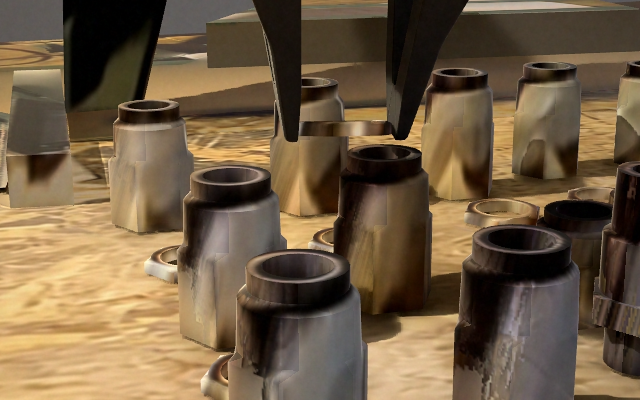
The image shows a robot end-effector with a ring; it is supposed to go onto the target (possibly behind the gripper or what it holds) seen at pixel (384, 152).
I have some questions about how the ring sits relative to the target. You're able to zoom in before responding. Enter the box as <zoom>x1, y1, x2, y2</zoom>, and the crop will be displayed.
<zoom>250, 80, 480, 310</zoom>
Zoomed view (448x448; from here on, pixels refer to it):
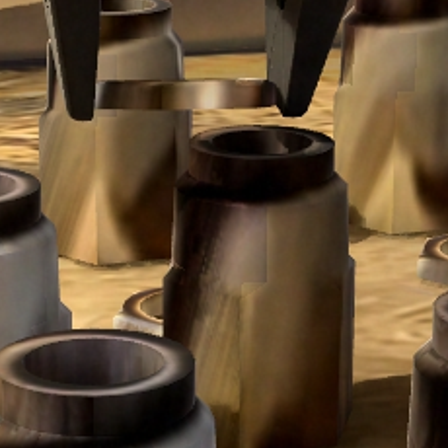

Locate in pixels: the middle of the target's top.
(261, 141)

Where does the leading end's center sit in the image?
(183, 107)

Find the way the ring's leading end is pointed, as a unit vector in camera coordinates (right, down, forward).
[0.01, 1.00, 0.08]

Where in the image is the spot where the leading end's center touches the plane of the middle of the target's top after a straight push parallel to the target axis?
(183, 134)

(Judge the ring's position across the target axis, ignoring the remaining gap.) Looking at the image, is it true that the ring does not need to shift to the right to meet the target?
No

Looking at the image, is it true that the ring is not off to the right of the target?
Yes

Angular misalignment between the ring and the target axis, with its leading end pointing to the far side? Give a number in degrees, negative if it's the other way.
-12

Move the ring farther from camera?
No

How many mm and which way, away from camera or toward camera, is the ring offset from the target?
4.0 mm away from the camera.

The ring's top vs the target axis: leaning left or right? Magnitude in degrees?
1° left

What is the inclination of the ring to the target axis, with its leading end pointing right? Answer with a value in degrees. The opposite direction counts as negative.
1
